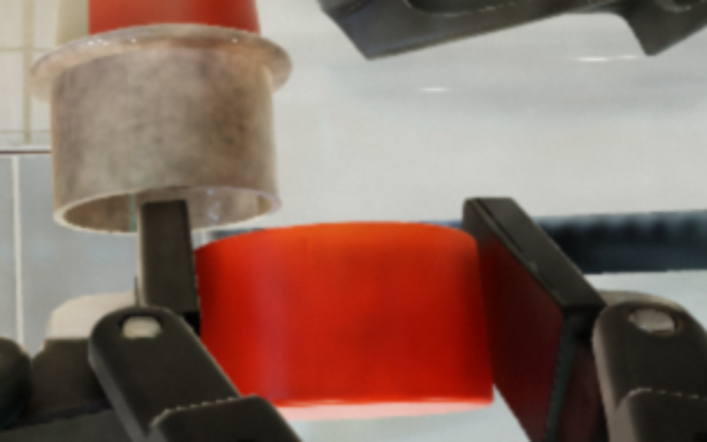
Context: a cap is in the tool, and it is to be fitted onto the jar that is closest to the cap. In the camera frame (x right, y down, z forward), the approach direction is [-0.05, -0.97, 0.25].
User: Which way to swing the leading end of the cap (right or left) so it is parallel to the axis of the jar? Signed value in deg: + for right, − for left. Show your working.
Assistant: Leading end at [327, 252]
20 mm back along its center line: [338, 388]
If it were straight, that would be at [340, 388]
The difference has a component of 2.3 px left
At about 6.99 px/mm, that's 2.3 / 6.99 = 0.3 mm
Its rear end leans asin(0.3 / 20) = 1° that way, so its leading end points right
So: -1
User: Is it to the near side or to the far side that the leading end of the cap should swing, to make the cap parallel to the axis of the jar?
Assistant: near side
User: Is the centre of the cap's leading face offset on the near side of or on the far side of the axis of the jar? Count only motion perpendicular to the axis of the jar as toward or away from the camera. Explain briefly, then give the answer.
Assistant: Leading end at [327, 252], jar at [167, 212]
Gap along the axis ≈ 10.1 mm
Pushed straight on, it lands at [321, 186]
Its miss has a component of 14.9 px to the near side
Scale that way ≈ 1.32 px/mm
Offset = 14.9 / 1.32 = 11.3 mm
So: near side
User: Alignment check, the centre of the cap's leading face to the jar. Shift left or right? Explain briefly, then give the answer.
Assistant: Leading end at [327, 252], jar at [167, 212]
Gap along the axis ≈ 10.1 mm
Pushed straight on, it lands at [321, 186]
Its miss has a component of 154.8 px right
Scale that way ≈ 6.35 px/mm
Offset = 154.8 / 6.35 = 24.4 mm
So: left
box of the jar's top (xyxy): [53, 186, 282, 234]
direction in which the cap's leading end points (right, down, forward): [-0.03, -0.96, 0.27]
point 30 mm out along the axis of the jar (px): [178, 398]
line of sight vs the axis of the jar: 78 deg
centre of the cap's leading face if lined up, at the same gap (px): [171, 273]
